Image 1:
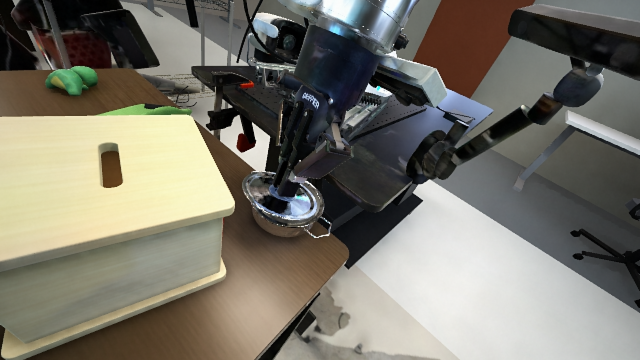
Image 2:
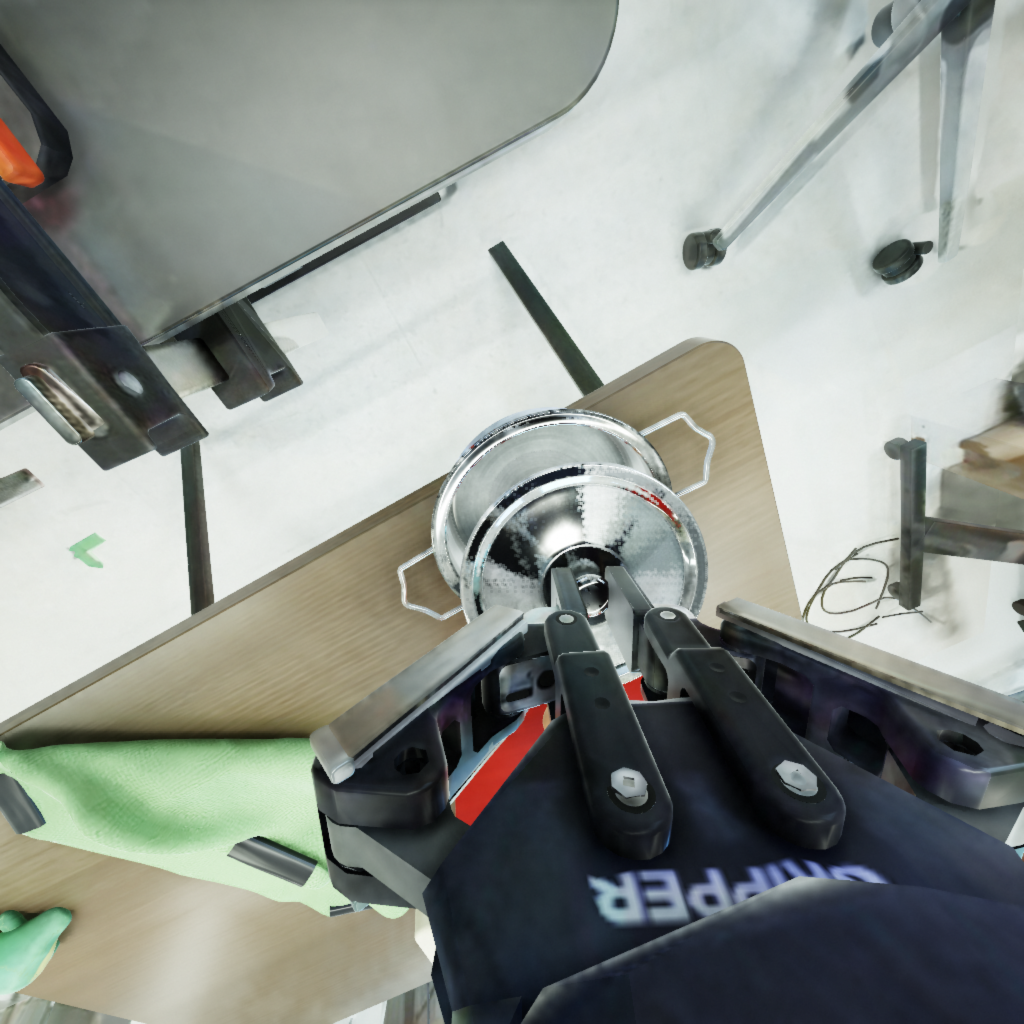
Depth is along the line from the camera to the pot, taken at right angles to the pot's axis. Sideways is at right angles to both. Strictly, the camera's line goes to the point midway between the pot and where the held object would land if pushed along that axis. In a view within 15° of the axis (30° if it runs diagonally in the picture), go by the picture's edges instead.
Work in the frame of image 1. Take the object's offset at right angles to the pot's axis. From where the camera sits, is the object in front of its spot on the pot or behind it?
in front
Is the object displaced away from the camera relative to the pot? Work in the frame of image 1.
No
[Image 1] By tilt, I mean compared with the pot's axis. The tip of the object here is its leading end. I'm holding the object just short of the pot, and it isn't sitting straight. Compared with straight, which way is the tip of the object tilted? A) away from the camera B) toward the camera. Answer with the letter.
B
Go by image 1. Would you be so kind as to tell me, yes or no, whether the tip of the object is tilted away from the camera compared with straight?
No
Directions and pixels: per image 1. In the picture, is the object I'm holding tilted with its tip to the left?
Yes
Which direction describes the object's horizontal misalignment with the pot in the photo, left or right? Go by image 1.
Left
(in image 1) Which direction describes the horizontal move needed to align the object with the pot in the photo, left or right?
Right
